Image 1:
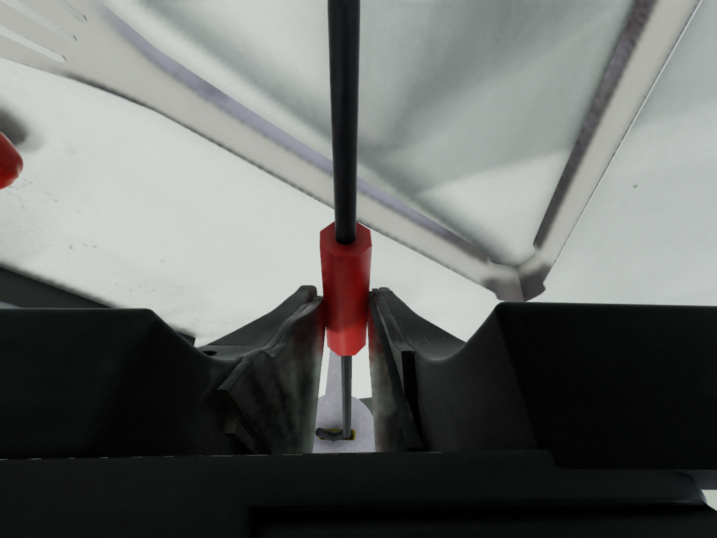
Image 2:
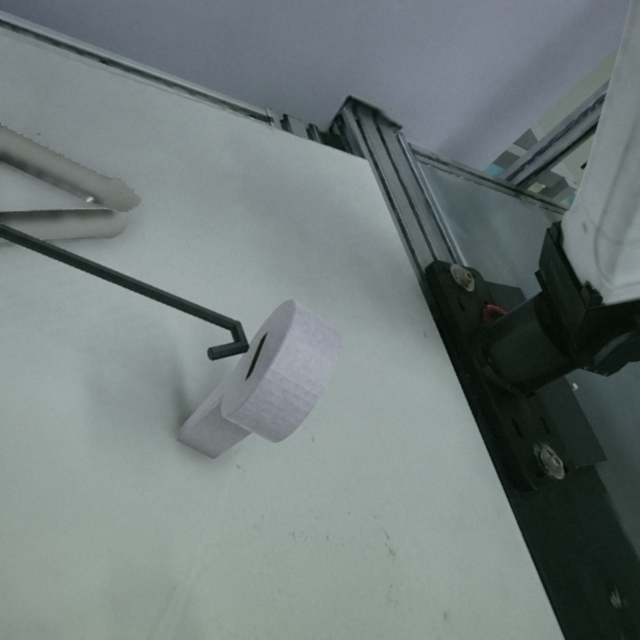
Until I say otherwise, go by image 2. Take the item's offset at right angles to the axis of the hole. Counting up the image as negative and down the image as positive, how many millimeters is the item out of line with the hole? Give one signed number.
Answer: -1 mm
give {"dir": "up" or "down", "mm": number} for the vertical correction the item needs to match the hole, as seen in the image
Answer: {"dir": "down", "mm": 1}
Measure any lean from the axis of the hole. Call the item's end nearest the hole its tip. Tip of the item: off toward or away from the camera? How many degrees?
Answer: Toward, 6°
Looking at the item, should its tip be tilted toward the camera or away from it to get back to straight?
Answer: away
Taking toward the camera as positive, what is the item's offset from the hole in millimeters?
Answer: 3 mm
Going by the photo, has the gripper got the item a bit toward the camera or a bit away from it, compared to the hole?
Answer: A bit toward the camera, 3 mm.
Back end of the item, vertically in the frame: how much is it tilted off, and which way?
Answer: 8°, down
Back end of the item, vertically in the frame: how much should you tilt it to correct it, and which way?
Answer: 8°, up
